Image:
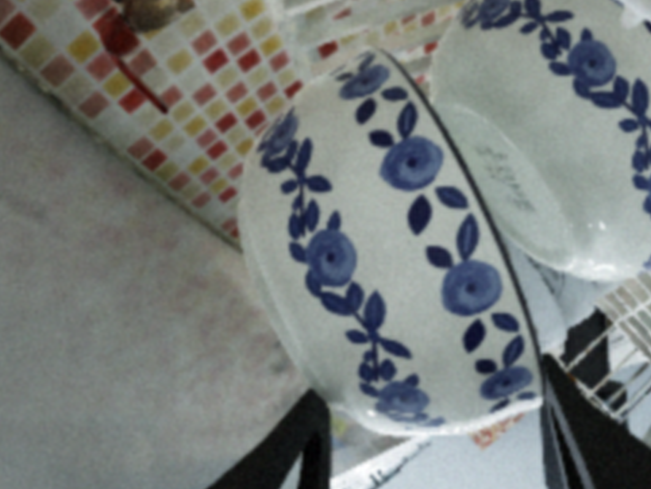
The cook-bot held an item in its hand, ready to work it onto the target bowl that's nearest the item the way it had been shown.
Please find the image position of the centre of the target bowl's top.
x=499, y=187
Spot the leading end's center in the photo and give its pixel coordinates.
x=448, y=230
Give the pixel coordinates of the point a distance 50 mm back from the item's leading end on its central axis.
x=333, y=284
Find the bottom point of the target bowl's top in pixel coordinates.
x=566, y=273
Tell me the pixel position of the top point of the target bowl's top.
x=430, y=102
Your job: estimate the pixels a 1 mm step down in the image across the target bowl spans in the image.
2.4
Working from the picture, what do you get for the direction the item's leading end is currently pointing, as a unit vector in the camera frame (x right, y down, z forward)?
[0.90, -0.43, 0.12]
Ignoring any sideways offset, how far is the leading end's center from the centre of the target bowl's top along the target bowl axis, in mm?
28 mm
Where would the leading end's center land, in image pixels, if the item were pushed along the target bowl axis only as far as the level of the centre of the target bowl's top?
x=500, y=187
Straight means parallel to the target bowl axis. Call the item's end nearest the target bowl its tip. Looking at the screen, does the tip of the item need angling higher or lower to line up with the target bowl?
Higher
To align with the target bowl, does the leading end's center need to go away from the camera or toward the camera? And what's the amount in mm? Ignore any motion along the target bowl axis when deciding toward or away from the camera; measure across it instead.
Hard to tell from this view: probably between 11 mm toward and 4 mm away. A closer look or another angle would help.
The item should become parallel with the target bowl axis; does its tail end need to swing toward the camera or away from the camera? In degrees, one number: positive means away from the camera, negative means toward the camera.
-1.7
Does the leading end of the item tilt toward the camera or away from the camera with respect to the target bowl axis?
toward
